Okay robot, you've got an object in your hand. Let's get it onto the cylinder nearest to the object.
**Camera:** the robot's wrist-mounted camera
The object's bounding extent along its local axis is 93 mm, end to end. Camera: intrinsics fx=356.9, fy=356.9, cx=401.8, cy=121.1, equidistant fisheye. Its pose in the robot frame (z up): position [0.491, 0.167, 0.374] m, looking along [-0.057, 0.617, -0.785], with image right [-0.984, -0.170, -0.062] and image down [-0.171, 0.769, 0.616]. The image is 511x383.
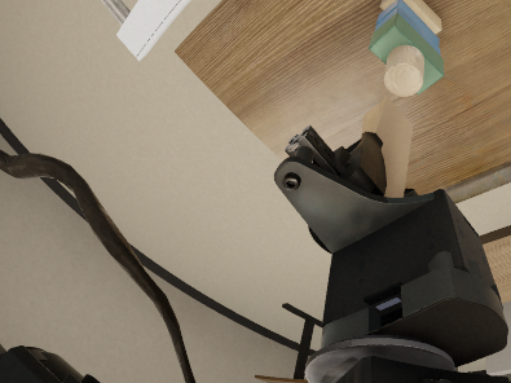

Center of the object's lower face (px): [389, 118]
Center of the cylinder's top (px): [403, 81]
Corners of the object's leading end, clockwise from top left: [365, 112], [387, 95], [413, 125], [392, 140]
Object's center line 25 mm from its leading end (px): [387, 136]
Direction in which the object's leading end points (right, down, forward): [0.02, -0.43, 0.90]
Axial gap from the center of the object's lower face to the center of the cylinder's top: 36.8 mm
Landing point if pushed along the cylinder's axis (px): [394, 89]
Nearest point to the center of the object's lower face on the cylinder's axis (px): [400, 110]

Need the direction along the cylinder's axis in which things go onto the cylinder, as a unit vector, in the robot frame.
[0.00, 0.00, -1.00]

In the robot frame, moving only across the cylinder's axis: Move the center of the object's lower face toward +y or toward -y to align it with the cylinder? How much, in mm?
8.4 mm -y

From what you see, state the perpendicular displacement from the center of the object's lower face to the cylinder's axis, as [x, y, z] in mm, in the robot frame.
[-5.6, -8.4, 0.0]

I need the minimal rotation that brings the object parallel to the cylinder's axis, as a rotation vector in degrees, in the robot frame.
[-13, 0, 0]

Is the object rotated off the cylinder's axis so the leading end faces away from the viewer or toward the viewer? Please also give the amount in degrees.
12.9° away

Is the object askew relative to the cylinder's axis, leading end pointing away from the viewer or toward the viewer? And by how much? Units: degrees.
12.9° away

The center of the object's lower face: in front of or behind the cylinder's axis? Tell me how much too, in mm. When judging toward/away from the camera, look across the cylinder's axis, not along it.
8.1 mm behind

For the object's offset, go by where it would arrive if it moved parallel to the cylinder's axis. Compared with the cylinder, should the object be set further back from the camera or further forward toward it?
Further forward

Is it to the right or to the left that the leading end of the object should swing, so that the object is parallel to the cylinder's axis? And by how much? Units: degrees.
1.0° right

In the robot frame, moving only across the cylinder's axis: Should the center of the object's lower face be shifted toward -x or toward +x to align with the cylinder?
-x

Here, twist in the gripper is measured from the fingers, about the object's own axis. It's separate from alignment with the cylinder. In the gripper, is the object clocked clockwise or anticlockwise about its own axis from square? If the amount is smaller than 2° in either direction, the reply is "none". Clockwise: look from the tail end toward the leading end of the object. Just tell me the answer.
Anticlockwise
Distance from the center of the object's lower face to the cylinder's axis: 10.1 mm
